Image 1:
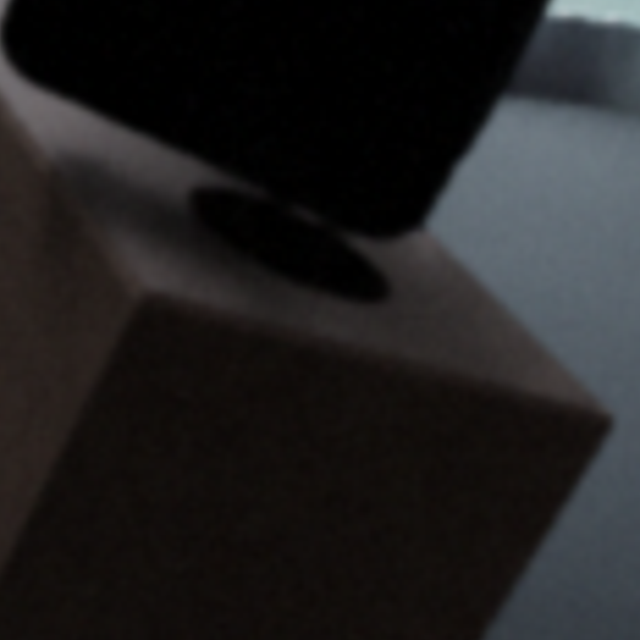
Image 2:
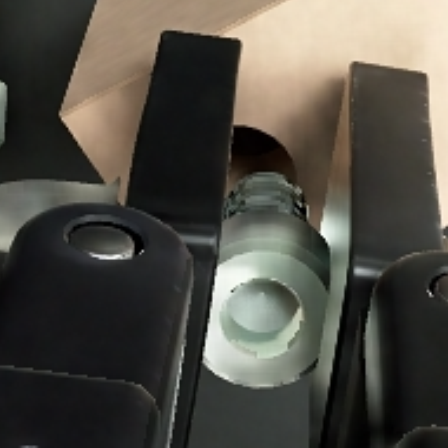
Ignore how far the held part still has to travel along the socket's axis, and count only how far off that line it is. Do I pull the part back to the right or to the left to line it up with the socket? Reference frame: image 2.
left
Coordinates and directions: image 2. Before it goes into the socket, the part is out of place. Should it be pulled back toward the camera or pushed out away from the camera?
Pulled back
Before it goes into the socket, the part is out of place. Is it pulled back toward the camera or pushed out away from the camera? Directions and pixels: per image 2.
Pushed out
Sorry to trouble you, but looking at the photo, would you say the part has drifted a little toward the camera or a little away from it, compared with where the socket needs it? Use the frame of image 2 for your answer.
away
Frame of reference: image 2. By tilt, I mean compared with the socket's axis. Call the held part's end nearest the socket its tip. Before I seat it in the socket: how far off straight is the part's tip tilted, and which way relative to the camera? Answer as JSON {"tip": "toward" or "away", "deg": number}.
{"tip": "away", "deg": 11}
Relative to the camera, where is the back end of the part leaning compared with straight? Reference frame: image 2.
Toward the camera
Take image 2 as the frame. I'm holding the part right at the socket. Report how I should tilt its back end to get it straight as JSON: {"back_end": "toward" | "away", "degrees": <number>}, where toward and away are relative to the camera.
{"back_end": "away", "degrees": 11}
